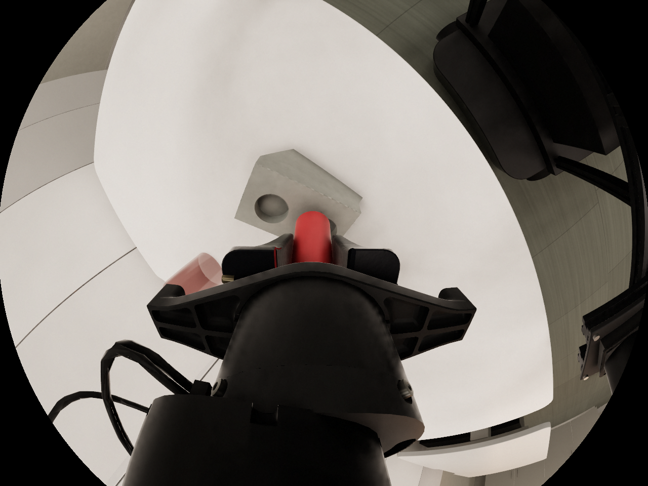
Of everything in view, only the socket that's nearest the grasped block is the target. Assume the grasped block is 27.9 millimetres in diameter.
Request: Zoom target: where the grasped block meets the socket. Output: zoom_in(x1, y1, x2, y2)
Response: zoom_in(260, 170, 370, 280)
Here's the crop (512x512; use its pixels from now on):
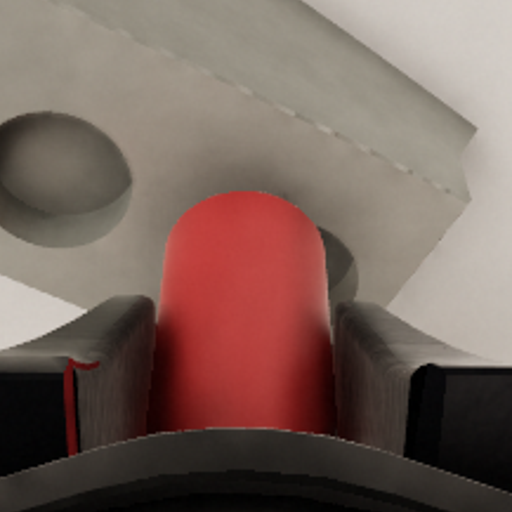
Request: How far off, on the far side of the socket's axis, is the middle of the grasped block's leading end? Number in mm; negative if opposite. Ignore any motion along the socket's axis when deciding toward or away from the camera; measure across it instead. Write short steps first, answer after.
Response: Leading end at (244, 255), socket at (281, 282)
Gap along the axis ≈ 8.1 mm
Pushed straight in, it lands at (246, 229)
Its miss has a component of 52.5 px towards the camera
Scale that way ≈ 4.35 px/mm
Offset = 52.5 / 4.35 = 12.1 mm
=> -12.1
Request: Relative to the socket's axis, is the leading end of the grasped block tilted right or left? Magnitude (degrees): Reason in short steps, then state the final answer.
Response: Leading end at (244, 255)
30 mm back along its center line: (242, 372)
If it were straight, that would be at (239, 372)
The difference has a component of 2.9 px right
At about 6.53 px/mm, that's 2.9 / 6.53 = 0.4 mm
Its tail end leans asin(0.4 / 30) = 1° that way, so its leading end points left
=> left, 1 degree
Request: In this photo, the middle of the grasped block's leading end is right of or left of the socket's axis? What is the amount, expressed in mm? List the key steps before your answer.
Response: Leading end at (244, 255), socket at (281, 282)
Gap along the axis ≈ 8.1 mm
Pushed straight in, it lands at (246, 229)
Its miss has a component of 36.6 px left
Scale that way ≈ 5.42 px/mm
Offset = 36.6 / 5.42 = 6.8 mm
=> left, 6.8 mm
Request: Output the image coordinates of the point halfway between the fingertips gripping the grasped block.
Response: (242, 365)
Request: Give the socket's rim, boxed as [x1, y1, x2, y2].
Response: [205, 219, 358, 340]
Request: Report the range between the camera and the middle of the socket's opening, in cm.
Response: 19.7 cm
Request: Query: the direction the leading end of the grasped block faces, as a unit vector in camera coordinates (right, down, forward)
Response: [-0.03, -0.66, 0.75]
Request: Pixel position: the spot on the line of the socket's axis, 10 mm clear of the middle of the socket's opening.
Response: (281, 316)
